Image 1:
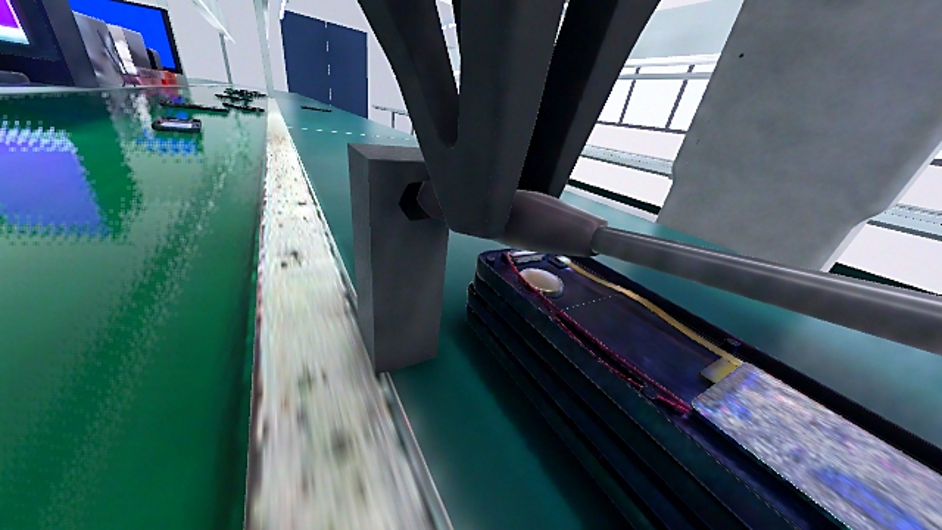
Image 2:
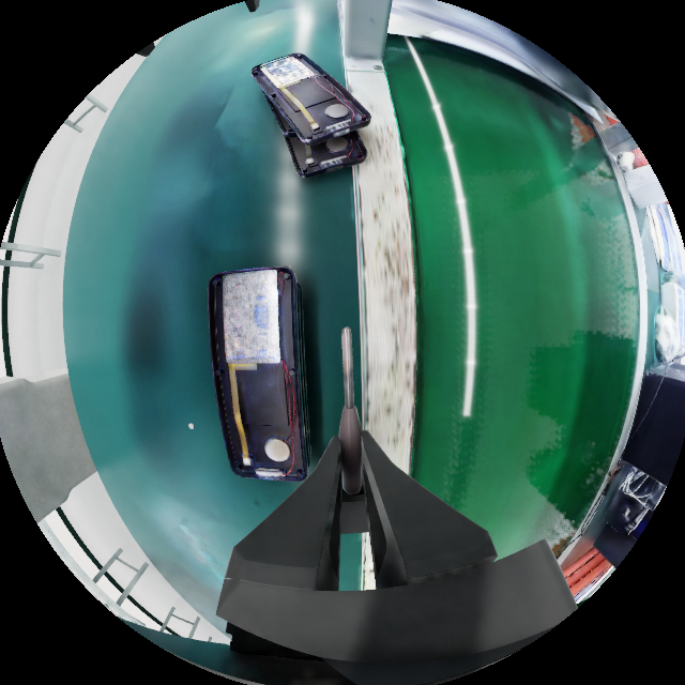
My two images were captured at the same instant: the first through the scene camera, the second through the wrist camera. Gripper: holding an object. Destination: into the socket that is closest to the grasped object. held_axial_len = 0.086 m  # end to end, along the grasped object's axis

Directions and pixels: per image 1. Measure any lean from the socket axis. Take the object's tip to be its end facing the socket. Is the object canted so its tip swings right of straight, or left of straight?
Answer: Left
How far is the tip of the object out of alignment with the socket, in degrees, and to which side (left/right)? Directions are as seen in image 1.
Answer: 2 degrees, left
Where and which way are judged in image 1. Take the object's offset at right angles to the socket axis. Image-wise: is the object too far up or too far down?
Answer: Too far up
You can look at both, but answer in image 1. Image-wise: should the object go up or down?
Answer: Down
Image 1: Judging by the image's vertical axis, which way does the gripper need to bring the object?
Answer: Down
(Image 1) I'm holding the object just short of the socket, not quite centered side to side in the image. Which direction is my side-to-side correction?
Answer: Leftward.
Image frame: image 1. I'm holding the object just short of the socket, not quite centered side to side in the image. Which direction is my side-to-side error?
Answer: Rightward.
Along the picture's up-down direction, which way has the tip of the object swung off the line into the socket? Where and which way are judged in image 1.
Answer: Downward
